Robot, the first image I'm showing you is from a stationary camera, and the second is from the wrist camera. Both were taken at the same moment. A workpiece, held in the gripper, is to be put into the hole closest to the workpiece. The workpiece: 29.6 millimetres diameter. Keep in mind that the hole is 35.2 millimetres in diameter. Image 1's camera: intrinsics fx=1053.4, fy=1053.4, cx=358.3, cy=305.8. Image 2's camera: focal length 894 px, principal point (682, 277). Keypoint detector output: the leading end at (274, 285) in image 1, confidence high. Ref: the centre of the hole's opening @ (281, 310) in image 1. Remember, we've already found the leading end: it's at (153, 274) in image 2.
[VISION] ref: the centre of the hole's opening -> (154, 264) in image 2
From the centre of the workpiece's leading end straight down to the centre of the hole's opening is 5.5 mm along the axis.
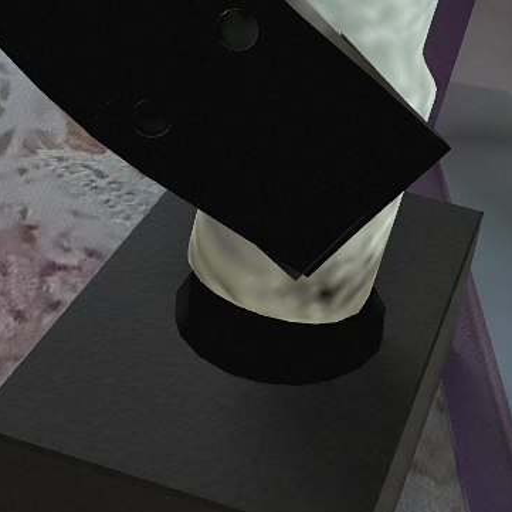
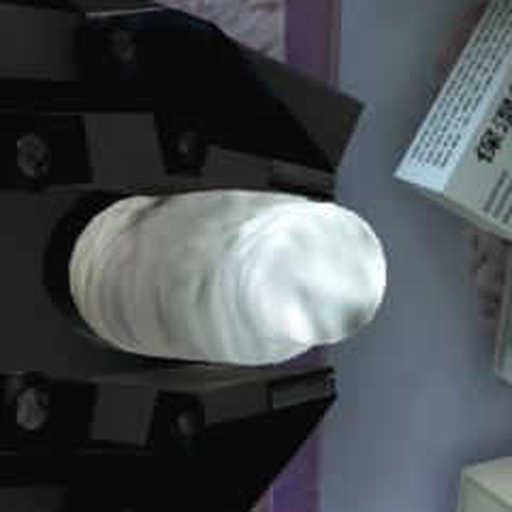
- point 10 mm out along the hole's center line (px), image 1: (286, 262)
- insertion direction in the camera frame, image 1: [-0.12, 0.77, 0.63]
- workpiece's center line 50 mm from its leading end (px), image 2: (310, 273)
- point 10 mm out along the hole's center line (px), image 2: (170, 278)
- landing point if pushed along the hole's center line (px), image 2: (145, 267)
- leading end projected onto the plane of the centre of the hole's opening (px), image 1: (272, 311)
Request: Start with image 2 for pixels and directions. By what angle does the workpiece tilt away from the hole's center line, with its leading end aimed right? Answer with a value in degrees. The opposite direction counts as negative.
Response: -14
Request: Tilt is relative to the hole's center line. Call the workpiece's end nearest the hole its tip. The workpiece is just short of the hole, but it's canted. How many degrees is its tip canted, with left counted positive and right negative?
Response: +14°
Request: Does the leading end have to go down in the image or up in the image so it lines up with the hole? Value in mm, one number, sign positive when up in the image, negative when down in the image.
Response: 0.1
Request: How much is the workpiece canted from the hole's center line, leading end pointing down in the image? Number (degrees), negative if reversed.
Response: 12
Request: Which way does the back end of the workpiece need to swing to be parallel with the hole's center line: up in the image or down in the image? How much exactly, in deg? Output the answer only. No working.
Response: down, 12 degrees
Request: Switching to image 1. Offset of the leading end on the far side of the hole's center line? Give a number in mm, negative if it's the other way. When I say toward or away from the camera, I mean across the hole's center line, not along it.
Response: -0.5
